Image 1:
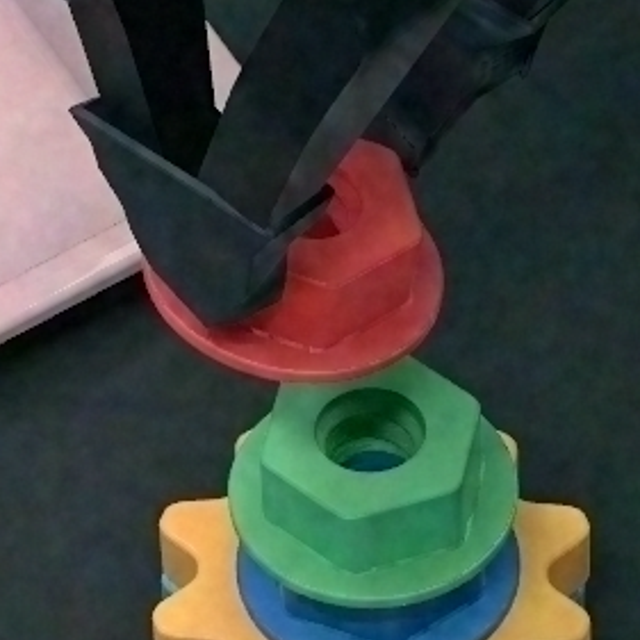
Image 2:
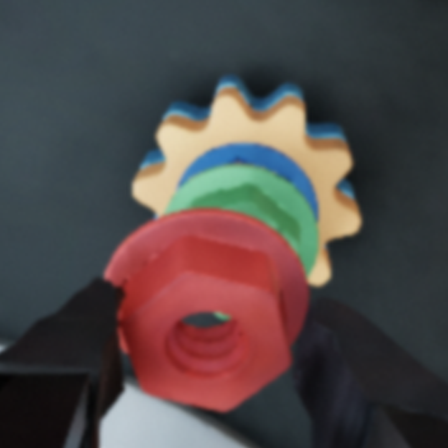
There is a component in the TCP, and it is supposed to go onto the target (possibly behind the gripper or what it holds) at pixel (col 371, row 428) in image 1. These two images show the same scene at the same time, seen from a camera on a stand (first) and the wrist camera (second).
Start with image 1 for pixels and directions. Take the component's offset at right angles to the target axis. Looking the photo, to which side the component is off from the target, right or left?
Left
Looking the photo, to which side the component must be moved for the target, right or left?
Right
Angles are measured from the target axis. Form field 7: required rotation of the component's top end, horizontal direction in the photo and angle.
Left, 10°
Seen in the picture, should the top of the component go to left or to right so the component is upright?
left
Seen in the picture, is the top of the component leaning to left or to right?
right
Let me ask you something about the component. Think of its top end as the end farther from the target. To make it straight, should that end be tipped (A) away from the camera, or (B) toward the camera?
B
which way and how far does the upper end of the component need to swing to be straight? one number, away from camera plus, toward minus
-2°
